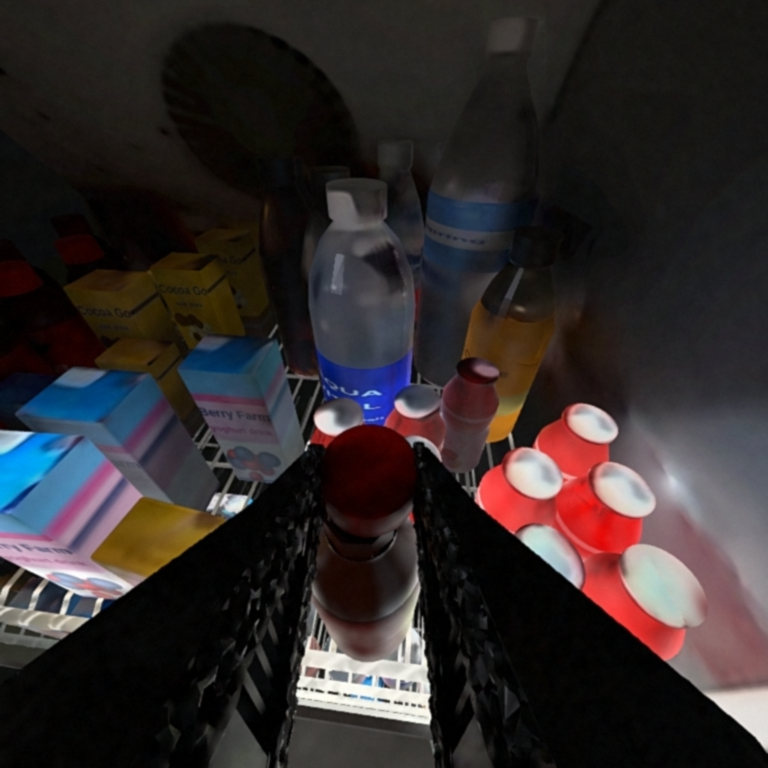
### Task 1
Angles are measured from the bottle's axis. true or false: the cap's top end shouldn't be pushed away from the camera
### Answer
false

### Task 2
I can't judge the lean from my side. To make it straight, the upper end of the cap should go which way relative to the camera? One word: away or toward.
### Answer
away

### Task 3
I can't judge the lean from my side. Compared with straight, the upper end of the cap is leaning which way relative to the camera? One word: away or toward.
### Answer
toward

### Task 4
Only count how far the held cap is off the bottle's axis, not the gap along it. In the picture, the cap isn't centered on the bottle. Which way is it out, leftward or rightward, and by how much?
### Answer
Rightward, 4 mm

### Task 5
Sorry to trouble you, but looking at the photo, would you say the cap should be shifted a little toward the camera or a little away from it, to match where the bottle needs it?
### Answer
toward
